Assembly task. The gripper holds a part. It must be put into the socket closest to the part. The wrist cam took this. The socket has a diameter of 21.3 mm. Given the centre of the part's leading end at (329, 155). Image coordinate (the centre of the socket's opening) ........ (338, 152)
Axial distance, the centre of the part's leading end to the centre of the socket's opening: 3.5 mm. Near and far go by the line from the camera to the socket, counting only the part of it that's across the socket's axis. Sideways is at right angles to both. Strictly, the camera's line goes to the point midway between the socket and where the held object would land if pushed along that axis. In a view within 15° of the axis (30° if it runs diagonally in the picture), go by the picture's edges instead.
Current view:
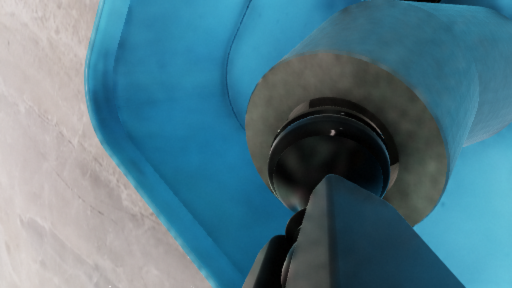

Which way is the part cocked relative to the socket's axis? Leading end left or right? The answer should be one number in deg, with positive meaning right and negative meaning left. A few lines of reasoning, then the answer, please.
Leading end at (329, 155)
10 mm back along its center line: (326, 191)
If it were straight, that would be at (305, 187)
The difference has a component of 19.8 px right
At about 6.56 px/mm, that's 19.8 / 6.56 = 3.0 mm
Its rear end leans asin(3.0 / 10) = 17° that way, so its leading end points left
=> -17
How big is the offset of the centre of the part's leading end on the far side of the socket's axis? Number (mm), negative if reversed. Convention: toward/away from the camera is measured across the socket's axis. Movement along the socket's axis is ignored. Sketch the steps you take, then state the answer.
Leading end at (329, 155), socket at (338, 152)
Gap along the axis ≈ 3.5 mm
Pushed straight in, it lands at (336, 144)
Its miss has a component of 5.6 px to the near side
Scale that way ≈ 4.62 px/mm
Offset = 5.6 / 4.62 = 1.2 mm
=> -1.2
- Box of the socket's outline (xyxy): [282, 97, 399, 203]
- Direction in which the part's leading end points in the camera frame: [0.14, -0.54, 0.83]
